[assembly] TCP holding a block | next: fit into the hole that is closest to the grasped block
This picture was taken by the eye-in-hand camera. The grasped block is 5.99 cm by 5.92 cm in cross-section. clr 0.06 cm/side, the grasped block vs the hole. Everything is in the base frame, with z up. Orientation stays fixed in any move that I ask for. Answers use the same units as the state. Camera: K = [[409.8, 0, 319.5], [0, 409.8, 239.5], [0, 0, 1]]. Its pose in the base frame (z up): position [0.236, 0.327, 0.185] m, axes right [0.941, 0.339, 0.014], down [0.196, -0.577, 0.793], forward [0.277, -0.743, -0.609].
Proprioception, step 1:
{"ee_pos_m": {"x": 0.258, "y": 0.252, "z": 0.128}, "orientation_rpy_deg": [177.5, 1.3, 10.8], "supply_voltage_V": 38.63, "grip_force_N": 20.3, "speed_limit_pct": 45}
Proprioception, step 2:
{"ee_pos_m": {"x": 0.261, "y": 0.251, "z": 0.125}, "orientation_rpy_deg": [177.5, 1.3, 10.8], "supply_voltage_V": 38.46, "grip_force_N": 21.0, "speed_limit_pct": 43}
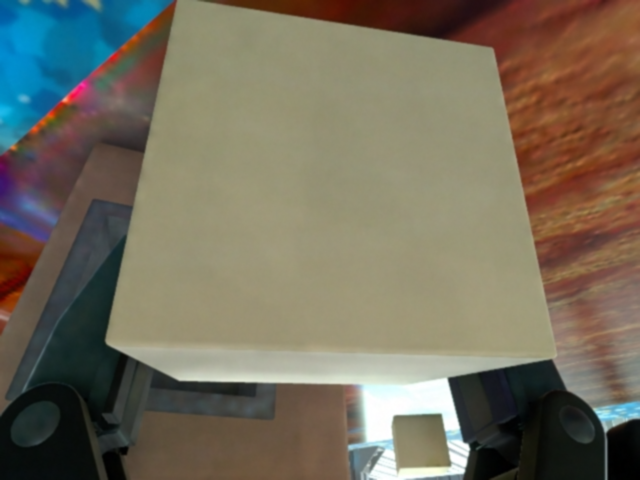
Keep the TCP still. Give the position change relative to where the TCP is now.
{"x": 0.000, "y": 0.000, "z": 0.000}
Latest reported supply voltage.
38.46 V
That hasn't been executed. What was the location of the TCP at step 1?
{"x": 0.258, "y": 0.252, "z": 0.128}
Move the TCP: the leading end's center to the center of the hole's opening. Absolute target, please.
{"x": 0.228, "y": 0.213, "z": 0.119}
